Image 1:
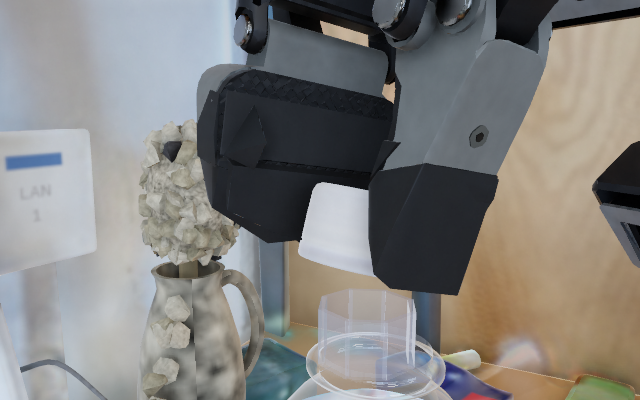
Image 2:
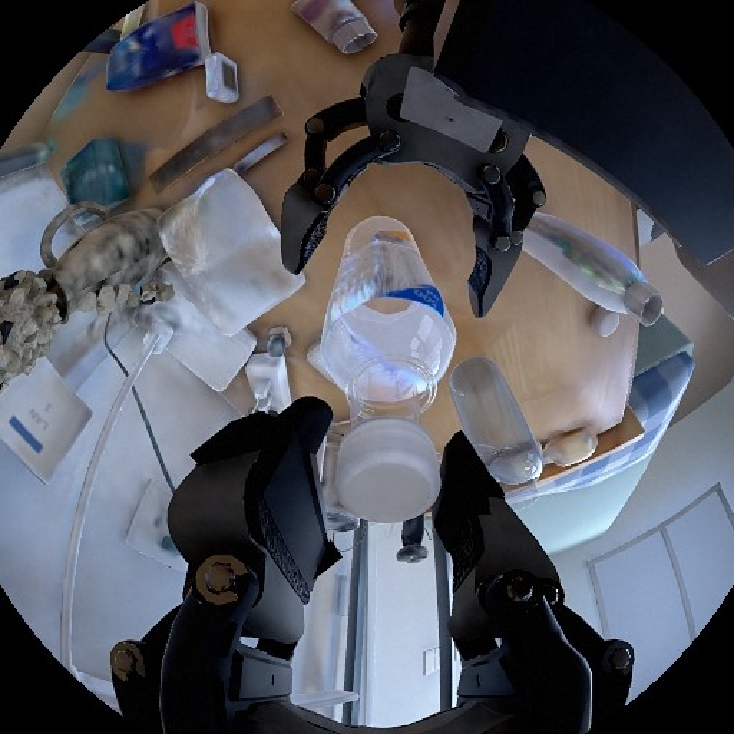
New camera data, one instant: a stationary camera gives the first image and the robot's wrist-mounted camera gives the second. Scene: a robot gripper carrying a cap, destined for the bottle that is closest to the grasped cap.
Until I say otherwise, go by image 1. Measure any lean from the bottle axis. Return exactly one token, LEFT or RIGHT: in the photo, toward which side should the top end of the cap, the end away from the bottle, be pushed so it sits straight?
LEFT
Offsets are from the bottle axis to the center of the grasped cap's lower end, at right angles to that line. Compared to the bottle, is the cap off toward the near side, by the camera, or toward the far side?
Toward the near side, 1.6 mm.
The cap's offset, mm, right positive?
-1.9 mm
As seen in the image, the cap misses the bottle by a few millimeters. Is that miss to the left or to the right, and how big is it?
To the left, 1.9 mm
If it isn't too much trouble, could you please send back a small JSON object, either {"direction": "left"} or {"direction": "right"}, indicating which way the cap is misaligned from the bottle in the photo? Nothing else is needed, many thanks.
{"direction": "left"}
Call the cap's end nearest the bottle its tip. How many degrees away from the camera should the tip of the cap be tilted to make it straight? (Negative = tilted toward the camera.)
10°
